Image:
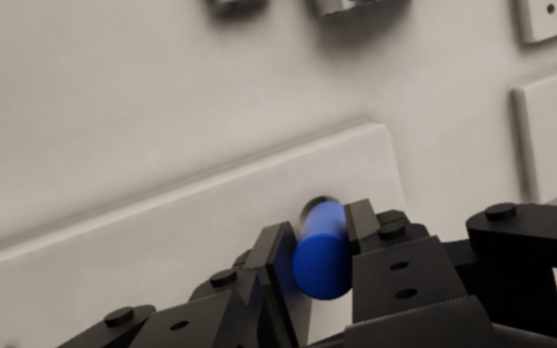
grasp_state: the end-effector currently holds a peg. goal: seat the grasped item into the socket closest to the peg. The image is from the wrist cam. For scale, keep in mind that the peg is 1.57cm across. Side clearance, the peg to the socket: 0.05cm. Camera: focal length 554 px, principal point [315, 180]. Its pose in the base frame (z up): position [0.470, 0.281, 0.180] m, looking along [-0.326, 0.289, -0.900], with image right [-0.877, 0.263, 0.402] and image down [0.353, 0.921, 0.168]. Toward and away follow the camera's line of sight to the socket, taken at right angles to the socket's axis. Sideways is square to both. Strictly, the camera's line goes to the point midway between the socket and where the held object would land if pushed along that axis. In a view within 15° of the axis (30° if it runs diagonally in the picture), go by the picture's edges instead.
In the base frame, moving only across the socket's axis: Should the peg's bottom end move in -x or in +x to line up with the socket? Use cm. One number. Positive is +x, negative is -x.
0.0

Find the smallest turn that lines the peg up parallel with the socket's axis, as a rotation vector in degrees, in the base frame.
[-12, -24, 0]

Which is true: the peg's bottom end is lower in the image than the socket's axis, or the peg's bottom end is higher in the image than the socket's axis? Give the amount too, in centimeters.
0.0 cm

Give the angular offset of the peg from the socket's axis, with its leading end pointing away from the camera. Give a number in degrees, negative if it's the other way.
+25

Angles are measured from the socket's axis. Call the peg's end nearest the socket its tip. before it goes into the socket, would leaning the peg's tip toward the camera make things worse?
no

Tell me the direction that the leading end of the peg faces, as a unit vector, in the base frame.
[-0.41, 0.19, -0.89]

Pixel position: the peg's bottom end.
[330, 225]

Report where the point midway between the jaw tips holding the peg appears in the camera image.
[327, 257]

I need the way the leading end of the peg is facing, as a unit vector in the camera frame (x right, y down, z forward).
[0.05, -0.12, 0.99]

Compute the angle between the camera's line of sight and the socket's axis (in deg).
28°

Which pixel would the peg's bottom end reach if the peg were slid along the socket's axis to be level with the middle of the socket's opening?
[322, 220]

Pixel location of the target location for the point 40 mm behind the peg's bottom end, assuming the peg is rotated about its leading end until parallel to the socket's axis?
[398, 264]
